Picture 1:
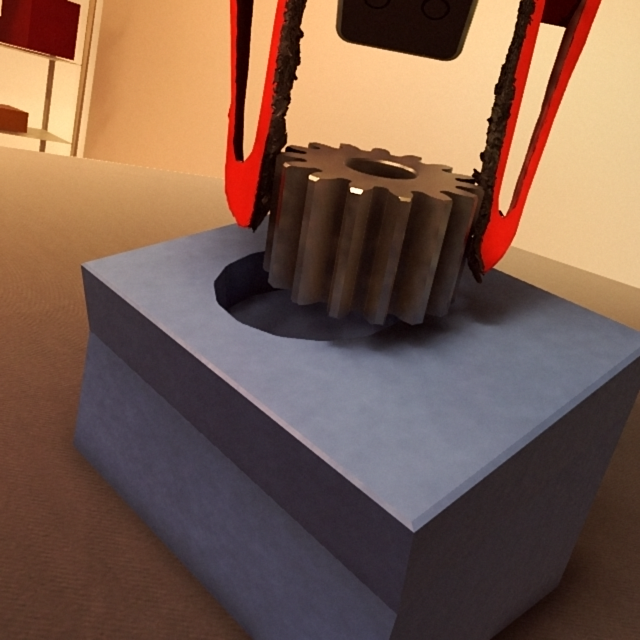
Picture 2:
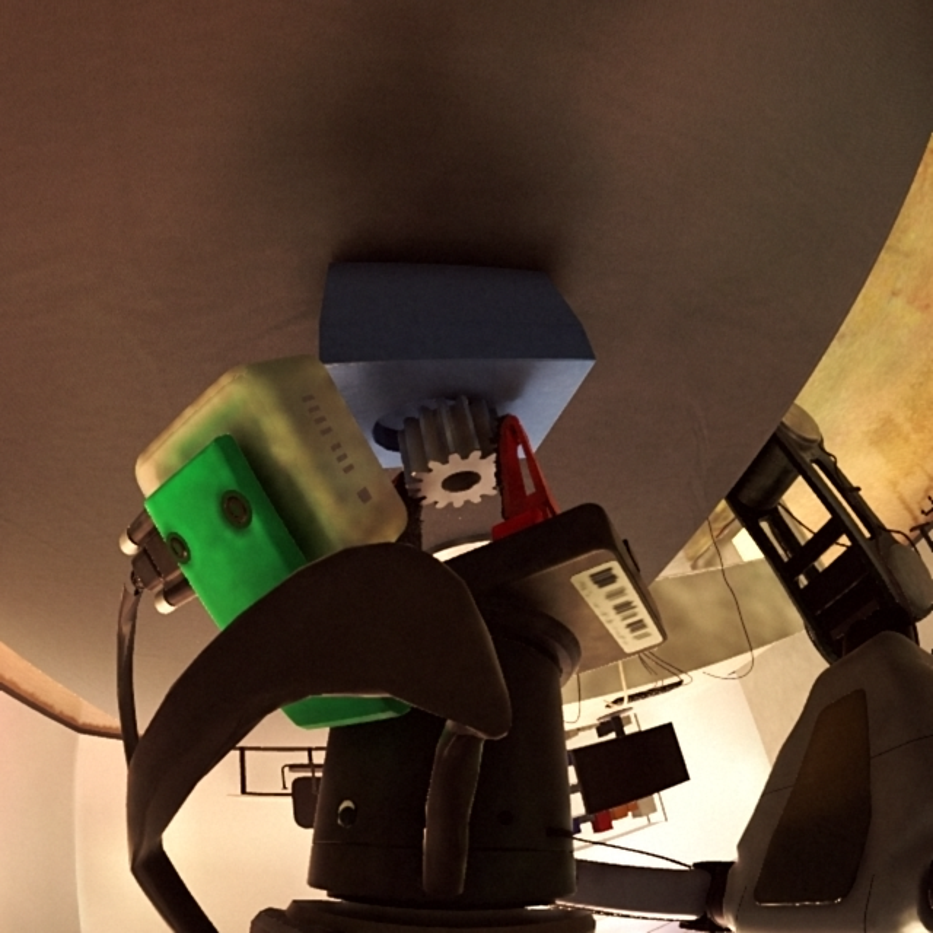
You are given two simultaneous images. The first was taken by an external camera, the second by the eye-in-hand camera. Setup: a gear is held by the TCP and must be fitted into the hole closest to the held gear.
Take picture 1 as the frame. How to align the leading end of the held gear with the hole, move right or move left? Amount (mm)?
10.2 mm left
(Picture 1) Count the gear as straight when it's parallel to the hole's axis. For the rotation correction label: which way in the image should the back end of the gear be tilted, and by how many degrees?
Left, 5°
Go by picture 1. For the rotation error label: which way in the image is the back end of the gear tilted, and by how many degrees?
Right, 5°
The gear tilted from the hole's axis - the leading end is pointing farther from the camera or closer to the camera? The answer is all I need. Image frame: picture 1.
Closer
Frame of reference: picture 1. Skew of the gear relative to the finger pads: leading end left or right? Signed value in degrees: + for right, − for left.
0
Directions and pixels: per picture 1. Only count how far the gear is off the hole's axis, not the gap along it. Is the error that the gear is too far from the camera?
No
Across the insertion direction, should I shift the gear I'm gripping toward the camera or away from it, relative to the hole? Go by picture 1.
I should shift it away from the camera.
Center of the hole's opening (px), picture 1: [312, 287]
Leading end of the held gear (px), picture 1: [358, 281]
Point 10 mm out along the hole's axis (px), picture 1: [315, 247]
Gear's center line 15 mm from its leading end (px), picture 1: [371, 216]
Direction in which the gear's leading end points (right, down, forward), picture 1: [-0.15, 0.88, 0.44]
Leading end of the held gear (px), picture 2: [449, 429]
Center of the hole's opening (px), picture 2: [424, 428]
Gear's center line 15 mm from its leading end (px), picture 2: [456, 459]
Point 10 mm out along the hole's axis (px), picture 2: [427, 449]
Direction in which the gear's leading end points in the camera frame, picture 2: [-0.20, -0.84, 0.51]
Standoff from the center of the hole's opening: 3.9 mm
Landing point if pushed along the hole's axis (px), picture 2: [447, 421]
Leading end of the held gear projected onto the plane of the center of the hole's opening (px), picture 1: [357, 296]
